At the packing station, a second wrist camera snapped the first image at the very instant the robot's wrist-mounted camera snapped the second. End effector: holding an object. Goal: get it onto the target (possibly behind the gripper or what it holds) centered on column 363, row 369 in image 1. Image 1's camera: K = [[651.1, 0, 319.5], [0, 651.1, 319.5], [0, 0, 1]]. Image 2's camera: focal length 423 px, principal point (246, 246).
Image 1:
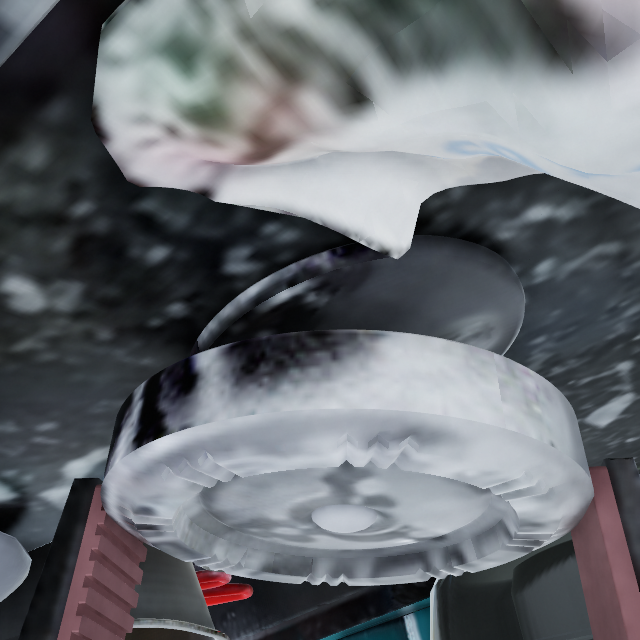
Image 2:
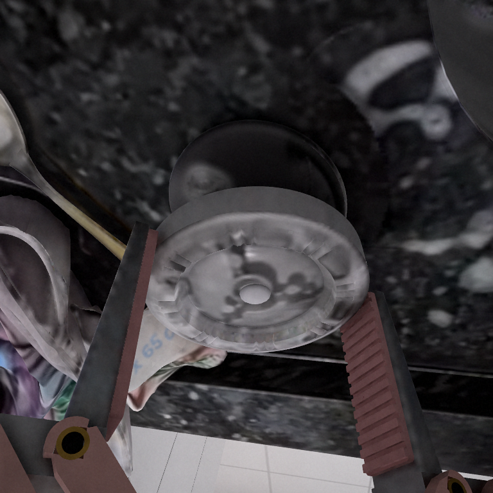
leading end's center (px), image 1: (343, 454)
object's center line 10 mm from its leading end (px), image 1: (344, 510)
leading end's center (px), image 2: (254, 269)
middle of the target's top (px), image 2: (253, 212)
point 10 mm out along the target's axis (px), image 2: (249, 226)
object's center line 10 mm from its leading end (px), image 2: (255, 291)
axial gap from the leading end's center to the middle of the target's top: 20 mm
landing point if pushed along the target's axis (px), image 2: (263, 238)
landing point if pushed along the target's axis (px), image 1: (317, 359)
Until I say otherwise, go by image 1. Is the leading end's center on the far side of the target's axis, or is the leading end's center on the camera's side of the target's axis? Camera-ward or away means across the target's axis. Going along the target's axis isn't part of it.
camera's side
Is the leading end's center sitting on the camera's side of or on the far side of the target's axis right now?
camera's side
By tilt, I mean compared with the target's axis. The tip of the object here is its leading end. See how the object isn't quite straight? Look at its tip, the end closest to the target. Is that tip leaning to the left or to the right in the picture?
Right
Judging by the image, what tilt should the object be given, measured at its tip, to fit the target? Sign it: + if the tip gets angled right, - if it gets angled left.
-14°
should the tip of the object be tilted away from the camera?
no
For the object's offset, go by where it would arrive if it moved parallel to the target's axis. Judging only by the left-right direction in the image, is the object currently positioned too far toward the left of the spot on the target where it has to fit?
Yes
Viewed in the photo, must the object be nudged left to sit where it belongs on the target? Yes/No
No
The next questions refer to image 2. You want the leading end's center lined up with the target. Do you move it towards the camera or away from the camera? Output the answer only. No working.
towards
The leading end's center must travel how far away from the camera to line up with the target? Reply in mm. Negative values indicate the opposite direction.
-11
